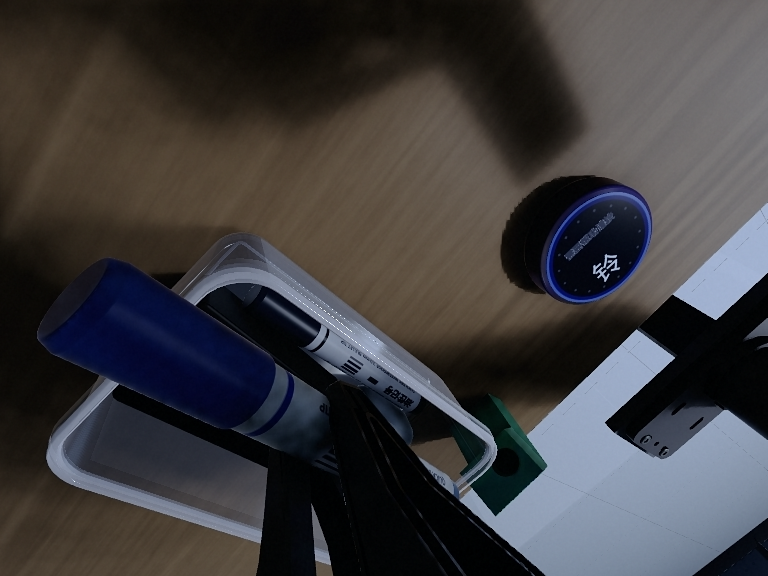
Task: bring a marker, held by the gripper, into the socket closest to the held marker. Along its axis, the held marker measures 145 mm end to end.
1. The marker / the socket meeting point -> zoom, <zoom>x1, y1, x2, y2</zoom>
<zoom>400, 380, 570, 550</zoom>
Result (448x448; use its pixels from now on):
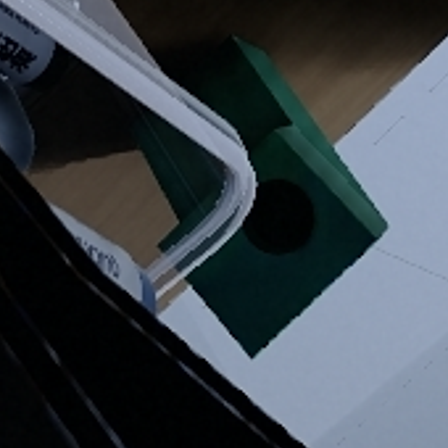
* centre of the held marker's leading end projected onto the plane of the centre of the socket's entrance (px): (263, 221)

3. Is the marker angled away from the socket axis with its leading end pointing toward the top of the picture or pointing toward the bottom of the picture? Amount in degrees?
Unclear from this view: probably between 11 degrees down and 52 degrees down. A closer look or another angle would help.
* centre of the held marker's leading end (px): (112, 313)

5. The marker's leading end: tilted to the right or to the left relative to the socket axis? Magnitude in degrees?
Unclear from this view: probably between 23 degrees left and 18 degrees right. I'd look again from closer, or from another side.
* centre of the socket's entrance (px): (277, 216)

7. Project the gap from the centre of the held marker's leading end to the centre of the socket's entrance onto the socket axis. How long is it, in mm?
Can't tell exactly from nearly end-on: about 102 to 133 mm. A look from the side would help.

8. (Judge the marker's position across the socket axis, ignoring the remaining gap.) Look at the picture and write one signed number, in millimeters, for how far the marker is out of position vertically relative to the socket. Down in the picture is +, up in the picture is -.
+1 mm
